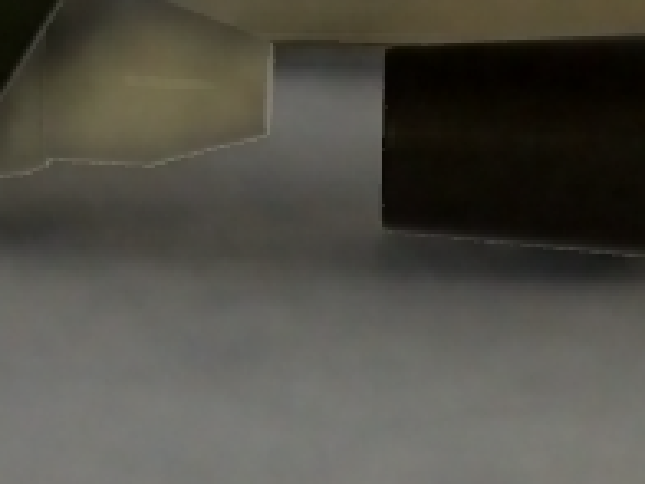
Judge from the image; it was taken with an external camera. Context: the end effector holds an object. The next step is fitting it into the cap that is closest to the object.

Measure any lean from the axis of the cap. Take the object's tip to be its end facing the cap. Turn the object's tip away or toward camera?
away
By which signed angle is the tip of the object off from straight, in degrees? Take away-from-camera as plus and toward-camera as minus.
-4°
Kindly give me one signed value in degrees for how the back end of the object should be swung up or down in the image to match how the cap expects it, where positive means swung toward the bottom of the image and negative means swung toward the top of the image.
+2°
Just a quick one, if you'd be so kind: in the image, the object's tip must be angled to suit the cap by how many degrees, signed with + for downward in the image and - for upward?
-2°
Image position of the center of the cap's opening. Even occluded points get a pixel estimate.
(383, 139)
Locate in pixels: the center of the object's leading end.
(269, 88)
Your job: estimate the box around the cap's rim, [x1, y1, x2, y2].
[381, 51, 385, 226]
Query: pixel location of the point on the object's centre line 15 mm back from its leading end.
(95, 78)
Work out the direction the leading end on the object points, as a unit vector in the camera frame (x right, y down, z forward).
[1.00, 0.07, -0.04]
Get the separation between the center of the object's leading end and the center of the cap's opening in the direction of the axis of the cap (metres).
0.0097 m
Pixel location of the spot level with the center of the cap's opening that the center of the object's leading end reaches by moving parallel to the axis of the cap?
(383, 91)
